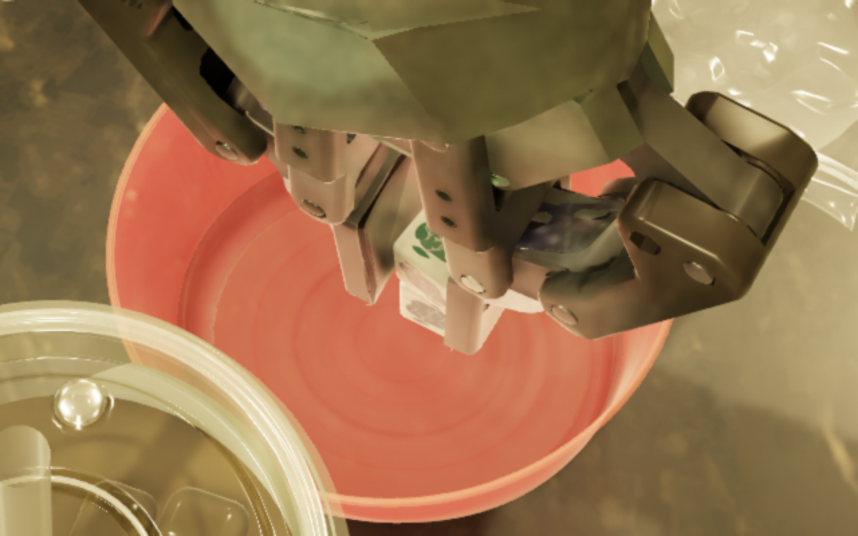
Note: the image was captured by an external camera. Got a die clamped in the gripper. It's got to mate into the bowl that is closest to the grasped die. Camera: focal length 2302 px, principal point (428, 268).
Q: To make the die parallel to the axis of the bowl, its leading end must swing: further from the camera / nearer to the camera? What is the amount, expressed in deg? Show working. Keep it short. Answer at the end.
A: Leading end at (449, 270)
10 mm back along its center line: (447, 250)
If it were straight, that would be at (449, 246)
The difference has a component of 3.9 px nearer to the camera
At about 4.4 px/mm, that's 3.9 / 4.4 = 0.9 mm
Its top leans asin(0.9 / 10) = 5° that way, so its leading end points further from the camera
So: nearer, 5 degrees
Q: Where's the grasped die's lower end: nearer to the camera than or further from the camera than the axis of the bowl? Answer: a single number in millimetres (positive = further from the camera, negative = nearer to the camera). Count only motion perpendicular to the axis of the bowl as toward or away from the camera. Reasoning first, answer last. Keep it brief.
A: Leading end at (449, 270), bowl at (393, 235)
Gap along the axis ≈ 4.5 mm
Pushed straight in, it lands at (449, 281)
Its miss has a component of 47.1 px nearer to the camera
Scale that way ≈ 4.26 px/mm
Offset = 47.1 / 4.26 = 11.1 mm
So: -11.1
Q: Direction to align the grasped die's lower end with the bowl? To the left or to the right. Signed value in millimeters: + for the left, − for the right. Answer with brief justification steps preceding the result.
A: Leading end at (449, 270), bowl at (393, 235)
Gap along the axis ≈ 4.5 mm
Pushed straight in, it lands at (449, 281)
Its miss has a component of 54.7 px to the right
Scale that way ≈ 4.9 px/mm
Offset = 54.7 / 4.9 = 11.2 mm
So: +11.2
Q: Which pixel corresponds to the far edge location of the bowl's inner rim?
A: (389, 3)
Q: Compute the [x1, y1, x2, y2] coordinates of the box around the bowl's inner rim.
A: [113, 4, 675, 497]
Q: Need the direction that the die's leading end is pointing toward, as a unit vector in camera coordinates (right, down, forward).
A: [0.03, 0.41, 0.91]
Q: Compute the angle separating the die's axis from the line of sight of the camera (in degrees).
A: 24 degrees
